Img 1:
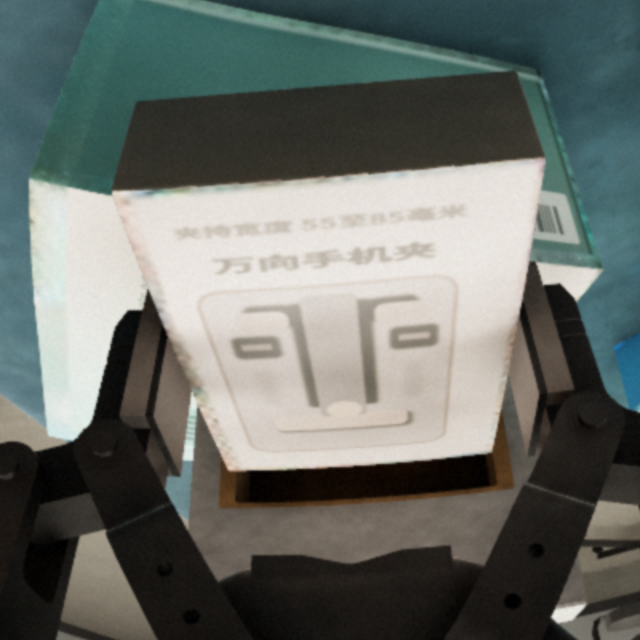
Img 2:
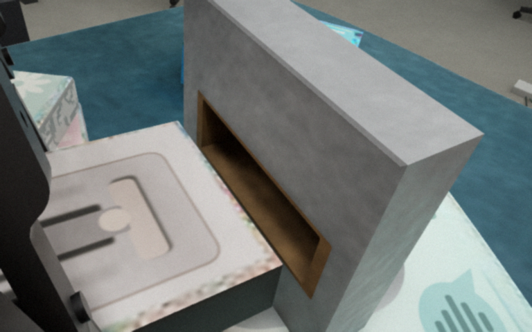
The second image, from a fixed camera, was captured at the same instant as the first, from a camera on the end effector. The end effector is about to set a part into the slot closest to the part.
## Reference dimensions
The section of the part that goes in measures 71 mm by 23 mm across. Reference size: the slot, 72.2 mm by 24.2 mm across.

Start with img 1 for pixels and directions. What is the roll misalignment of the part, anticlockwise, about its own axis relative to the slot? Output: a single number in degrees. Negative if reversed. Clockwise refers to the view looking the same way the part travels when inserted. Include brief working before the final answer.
Across its leading end, its midline runs from (229, 434) to (486, 416)
Matched to the slot, that would run from (229, 434) to (486, 416)
So it's rolled about 0°
=> 0
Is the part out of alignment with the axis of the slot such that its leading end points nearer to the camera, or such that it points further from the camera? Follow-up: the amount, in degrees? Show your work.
If it were straight, the part would be seen about 25° from end-on
It's seen about 26° from end-on
Its rear end leans 26 - 25 = 1° further from the camera, so its leading end points nearer to the camera
=> 1 deg nearer
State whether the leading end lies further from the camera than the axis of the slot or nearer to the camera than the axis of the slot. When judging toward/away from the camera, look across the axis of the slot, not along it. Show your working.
Img 1: leading end at (357, 428), slot at (363, 459)
Img 2: leading end at (221, 204), slot at (248, 183)
Let g be the gap along the axis, d the offset away from img 1's camera, and s the offset to the right in img 1
s ≈ 0.0 mm
In img 1 it looks 8.7 mm out along the axis: 0.39 g + 0.92 d = 8.7
In img 2 it looks 11.0 mm out along the axis: 0.91 g + 0.29 d + 0.31 s = 11.0
Solving: g = 10.5 mm, d = 5.0 mm
=> further
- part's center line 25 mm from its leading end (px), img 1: (349, 385)
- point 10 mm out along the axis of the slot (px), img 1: (360, 445)
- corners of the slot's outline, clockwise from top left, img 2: (203, 98), (320, 237), (303, 285), (201, 148)
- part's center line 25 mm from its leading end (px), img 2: (149, 231)
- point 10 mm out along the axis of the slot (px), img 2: (222, 192)
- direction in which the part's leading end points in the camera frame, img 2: [0.84, -0.29, 0.46]
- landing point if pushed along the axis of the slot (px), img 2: (248, 194)
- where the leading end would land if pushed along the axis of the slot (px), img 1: (360, 443)
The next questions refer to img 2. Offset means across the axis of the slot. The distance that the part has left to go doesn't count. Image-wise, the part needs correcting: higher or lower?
Higher
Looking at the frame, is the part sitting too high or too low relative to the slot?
Too low
